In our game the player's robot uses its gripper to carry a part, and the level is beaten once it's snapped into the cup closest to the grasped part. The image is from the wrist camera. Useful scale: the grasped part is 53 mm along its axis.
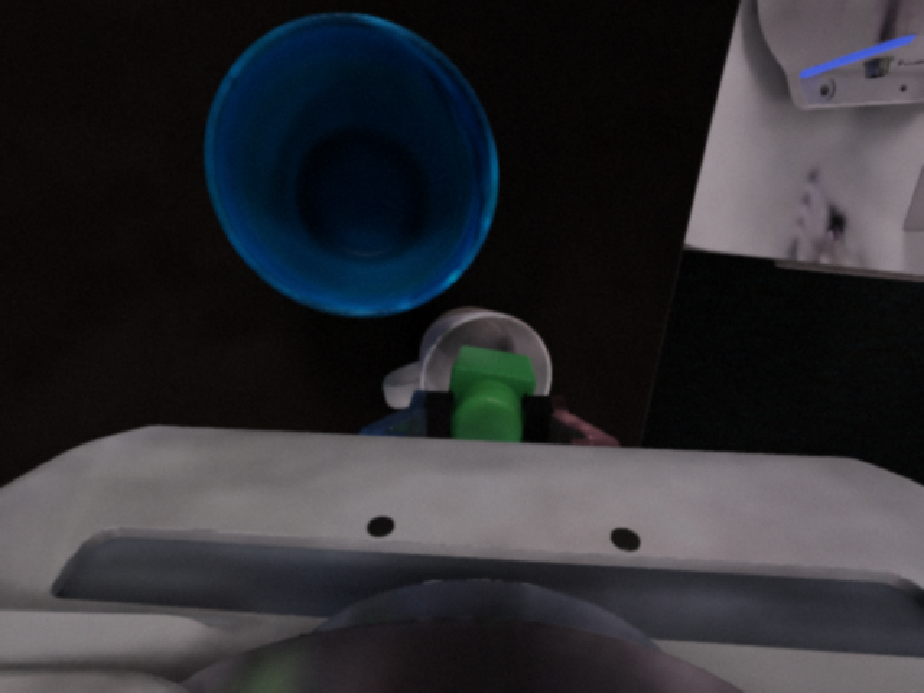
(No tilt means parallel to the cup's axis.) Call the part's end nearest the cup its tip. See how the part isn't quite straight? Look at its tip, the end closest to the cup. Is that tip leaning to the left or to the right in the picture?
Right

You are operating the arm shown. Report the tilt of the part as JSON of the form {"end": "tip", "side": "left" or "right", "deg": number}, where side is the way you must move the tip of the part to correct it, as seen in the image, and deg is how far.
{"end": "tip", "side": "left", "deg": 16}

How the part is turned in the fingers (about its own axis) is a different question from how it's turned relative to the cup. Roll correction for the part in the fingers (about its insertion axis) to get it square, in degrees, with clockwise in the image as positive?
-7°
